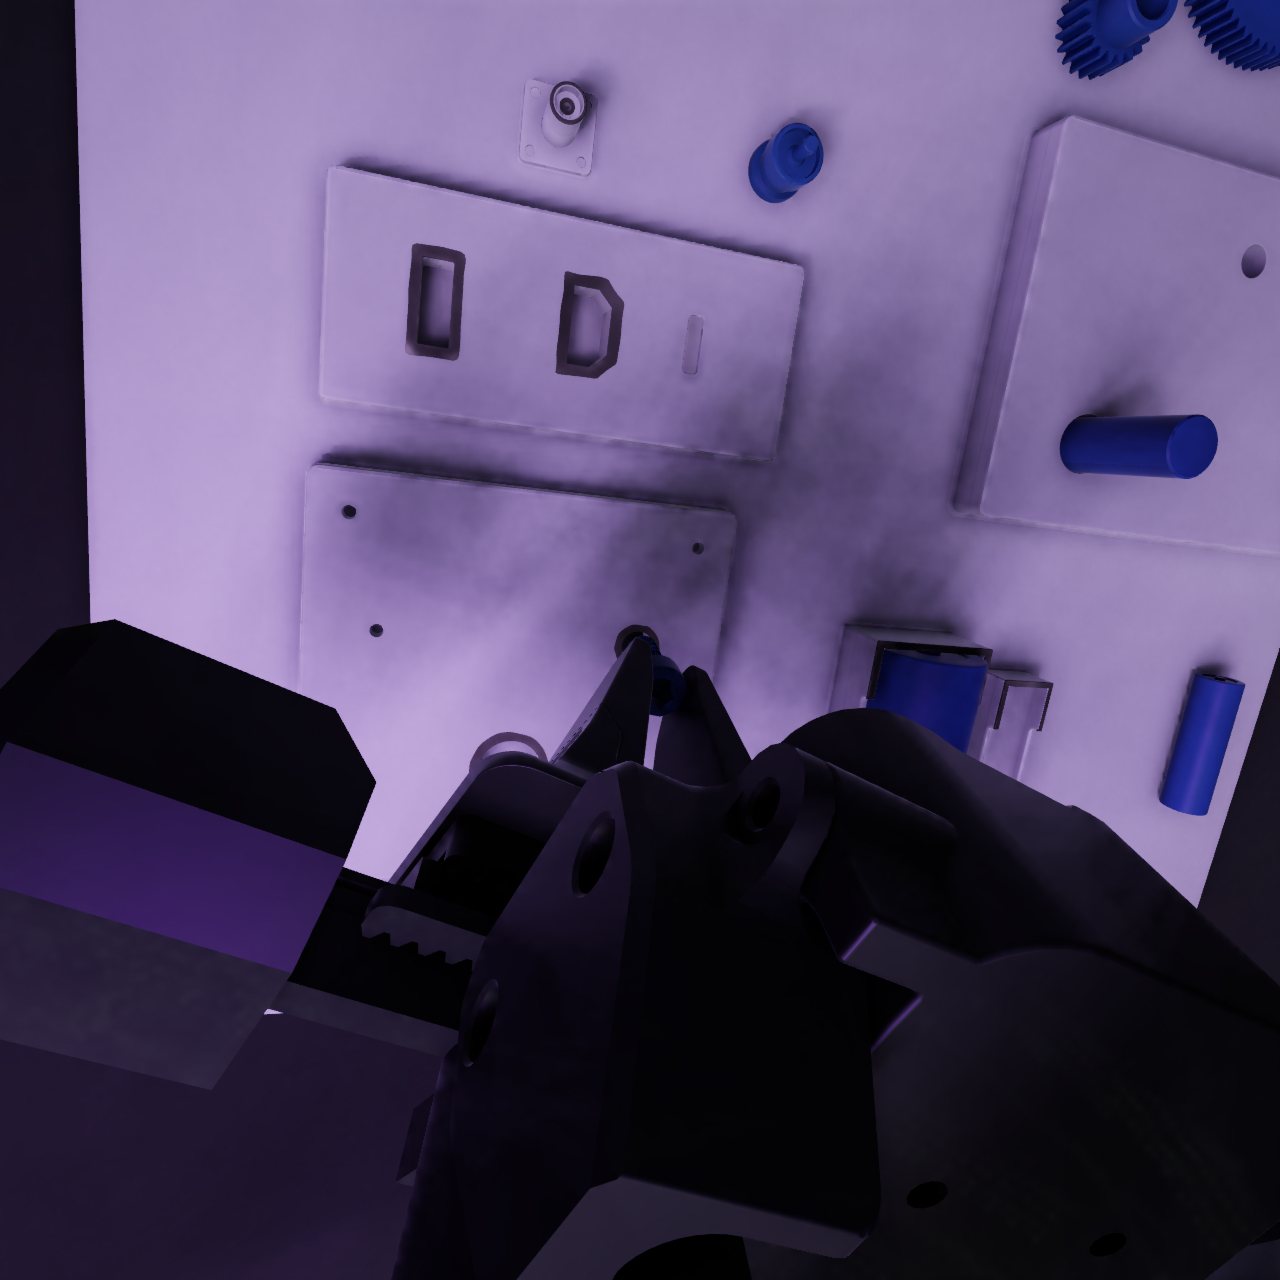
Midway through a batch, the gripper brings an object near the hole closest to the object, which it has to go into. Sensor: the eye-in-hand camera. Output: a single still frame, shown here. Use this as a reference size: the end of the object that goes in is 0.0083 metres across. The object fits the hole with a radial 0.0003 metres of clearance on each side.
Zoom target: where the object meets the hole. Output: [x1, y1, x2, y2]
[590, 600, 690, 700]
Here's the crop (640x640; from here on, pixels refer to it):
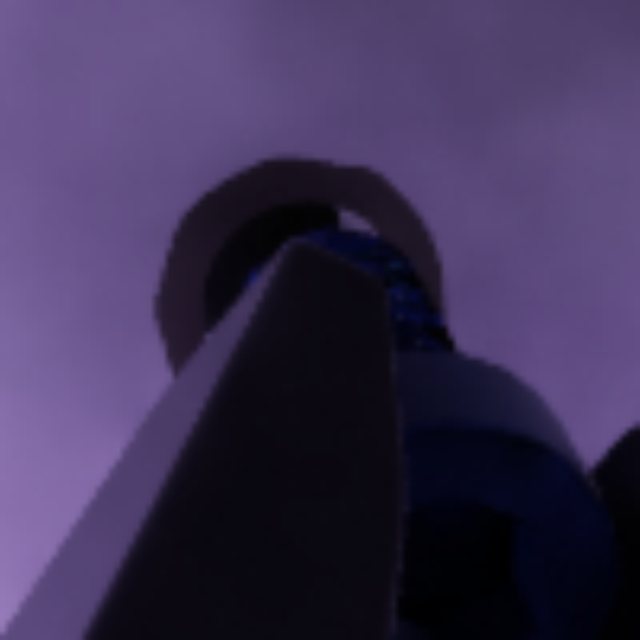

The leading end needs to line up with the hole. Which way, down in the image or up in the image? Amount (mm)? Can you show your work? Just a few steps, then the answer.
Leading end at (329, 315), hole at (301, 300)
Gap along the axis ≈ 10.0 mm
Pushed straight in, it lands at (271, 257)
Its miss has a component of 44.9 px up in the image
Scale that way ≈ 22.32 px/mm
Offset = 44.9 / 22.32 = 2.0 mm
=> Down, 2.0 mm

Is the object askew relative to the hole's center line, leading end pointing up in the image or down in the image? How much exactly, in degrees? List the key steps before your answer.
Leading end at (329, 315)
20 mm back along its center line: (401, 495)
If it were straight, that would be at (461, 451)
The difference has a component of 41.3 px down in the image
At about 25.45 px/mm, that's 41.3 / 25.45 = 1.6 mm
Its rear end leans asin(1.6 / 20) = 5° that way, so its leading end points up in the image
=> Up, 5°

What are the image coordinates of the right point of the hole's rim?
(399, 293)

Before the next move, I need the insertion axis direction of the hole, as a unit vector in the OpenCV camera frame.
[-0.25, -0.24, 0.94]

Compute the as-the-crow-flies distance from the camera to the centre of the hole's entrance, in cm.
21.7 cm
